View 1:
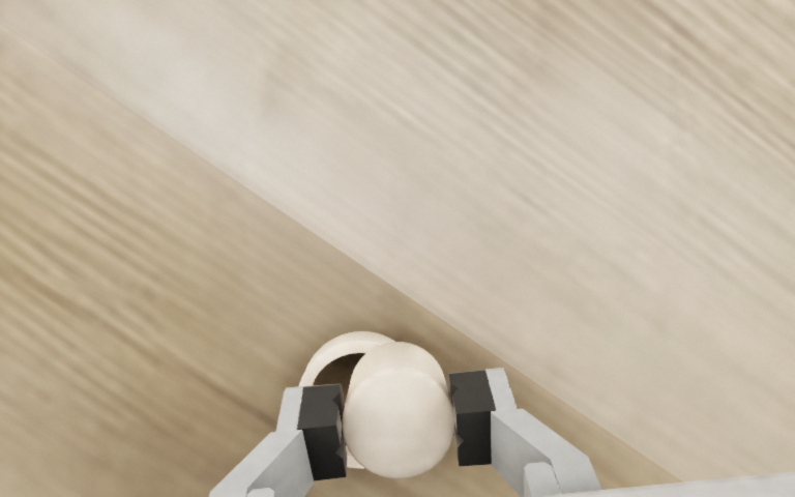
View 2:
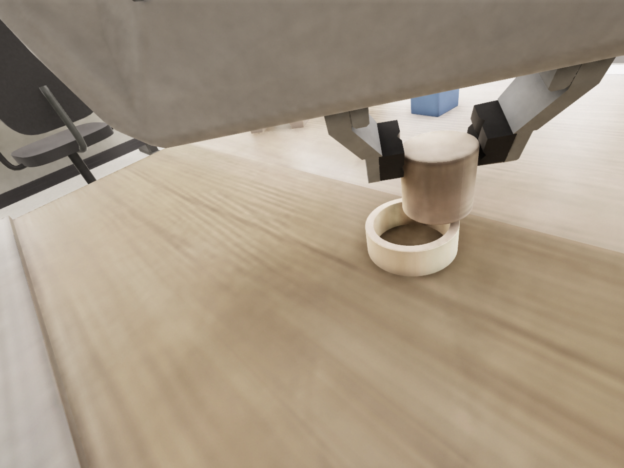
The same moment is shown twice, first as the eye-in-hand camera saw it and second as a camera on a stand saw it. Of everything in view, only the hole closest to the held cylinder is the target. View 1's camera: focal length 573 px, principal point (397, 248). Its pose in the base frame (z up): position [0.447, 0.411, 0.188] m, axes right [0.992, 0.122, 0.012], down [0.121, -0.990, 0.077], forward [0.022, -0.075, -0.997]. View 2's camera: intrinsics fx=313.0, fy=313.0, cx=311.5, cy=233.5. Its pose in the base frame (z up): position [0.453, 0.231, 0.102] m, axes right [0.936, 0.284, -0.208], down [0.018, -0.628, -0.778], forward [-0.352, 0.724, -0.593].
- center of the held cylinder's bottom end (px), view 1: (397, 388)
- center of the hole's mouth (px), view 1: (360, 405)
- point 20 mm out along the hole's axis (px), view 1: (356, 430)
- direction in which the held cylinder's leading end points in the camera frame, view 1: [-0.01, -0.08, 1.00]
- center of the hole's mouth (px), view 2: (410, 221)
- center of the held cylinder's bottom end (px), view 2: (436, 205)
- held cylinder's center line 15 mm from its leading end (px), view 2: (437, 176)
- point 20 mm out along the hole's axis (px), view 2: (409, 182)
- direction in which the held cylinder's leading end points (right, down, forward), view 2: [0.21, 0.77, 0.60]
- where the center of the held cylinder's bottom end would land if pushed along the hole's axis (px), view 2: (436, 211)
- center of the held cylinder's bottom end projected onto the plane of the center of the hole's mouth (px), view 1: (397, 384)
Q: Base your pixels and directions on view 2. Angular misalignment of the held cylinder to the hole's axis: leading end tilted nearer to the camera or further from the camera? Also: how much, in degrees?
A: 0°
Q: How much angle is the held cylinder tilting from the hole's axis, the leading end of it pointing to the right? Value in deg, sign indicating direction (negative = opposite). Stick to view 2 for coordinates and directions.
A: 0
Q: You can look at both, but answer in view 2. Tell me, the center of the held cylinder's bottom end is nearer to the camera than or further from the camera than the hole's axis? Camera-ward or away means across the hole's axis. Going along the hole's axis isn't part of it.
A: further
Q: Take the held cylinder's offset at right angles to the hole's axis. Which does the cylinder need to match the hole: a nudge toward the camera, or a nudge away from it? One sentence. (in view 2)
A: It needs a nudge toward the camera.
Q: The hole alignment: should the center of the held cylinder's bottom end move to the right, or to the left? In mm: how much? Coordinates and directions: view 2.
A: left, 11 mm
